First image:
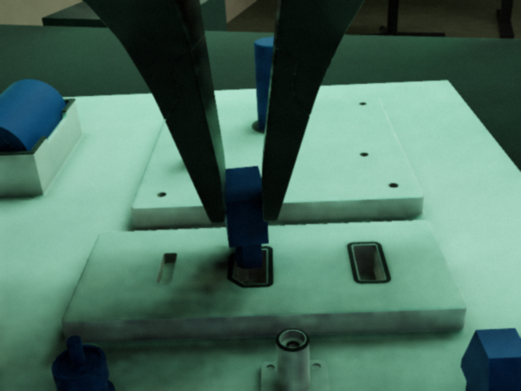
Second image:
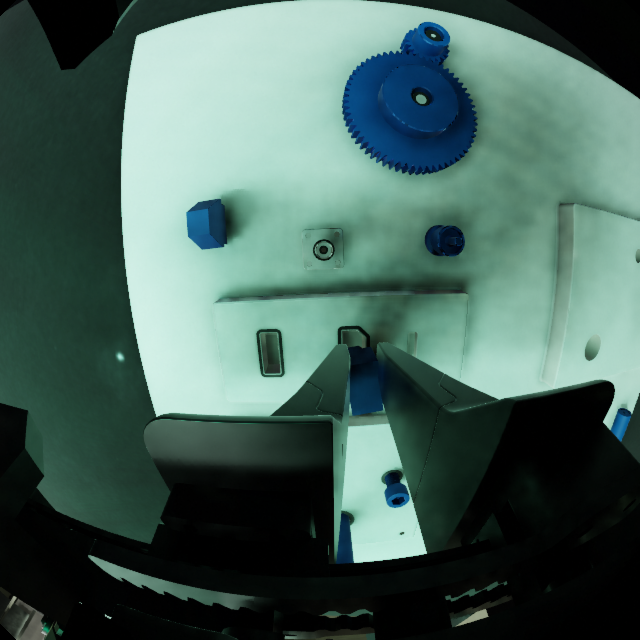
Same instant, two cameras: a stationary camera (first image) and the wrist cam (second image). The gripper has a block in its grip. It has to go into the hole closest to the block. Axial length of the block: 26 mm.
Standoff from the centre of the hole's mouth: 0.8 mm
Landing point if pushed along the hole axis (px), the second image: (356, 362)
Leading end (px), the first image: (247, 253)
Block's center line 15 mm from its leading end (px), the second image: (361, 377)
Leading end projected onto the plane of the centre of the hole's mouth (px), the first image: (247, 255)
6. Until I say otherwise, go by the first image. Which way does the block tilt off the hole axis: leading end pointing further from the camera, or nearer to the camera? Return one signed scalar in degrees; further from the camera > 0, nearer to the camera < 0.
1.6
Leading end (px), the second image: (357, 363)
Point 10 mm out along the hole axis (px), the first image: (248, 239)
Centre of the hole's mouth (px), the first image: (250, 266)
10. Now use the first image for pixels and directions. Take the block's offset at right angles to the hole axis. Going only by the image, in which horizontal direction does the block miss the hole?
Leftward
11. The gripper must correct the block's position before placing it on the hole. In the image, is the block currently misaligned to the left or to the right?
To the left
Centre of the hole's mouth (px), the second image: (354, 350)
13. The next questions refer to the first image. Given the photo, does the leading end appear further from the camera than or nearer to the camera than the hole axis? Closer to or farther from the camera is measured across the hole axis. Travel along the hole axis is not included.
Further
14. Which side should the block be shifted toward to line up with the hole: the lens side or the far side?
the lens side
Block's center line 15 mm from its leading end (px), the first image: (244, 214)
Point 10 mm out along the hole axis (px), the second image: (356, 358)
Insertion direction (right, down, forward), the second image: [-0.01, -0.26, 0.97]
